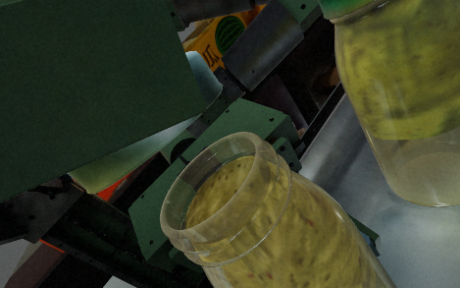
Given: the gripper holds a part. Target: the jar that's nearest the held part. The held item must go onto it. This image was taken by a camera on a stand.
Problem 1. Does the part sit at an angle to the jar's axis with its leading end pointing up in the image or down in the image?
down

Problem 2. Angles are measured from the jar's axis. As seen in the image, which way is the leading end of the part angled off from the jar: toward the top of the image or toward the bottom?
bottom

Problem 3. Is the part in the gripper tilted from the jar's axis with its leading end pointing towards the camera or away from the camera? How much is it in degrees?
4 deg towards

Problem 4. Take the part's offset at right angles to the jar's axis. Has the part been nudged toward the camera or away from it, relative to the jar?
Away from it

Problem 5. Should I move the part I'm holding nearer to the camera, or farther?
I should move it nearer.
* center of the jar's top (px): [205, 177]
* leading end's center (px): [157, 136]
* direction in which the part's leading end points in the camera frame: [0.57, 0.73, 0.38]
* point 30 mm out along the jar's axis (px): [134, 109]
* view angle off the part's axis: 84 deg
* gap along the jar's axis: 0.019 m
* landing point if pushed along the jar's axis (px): [197, 173]
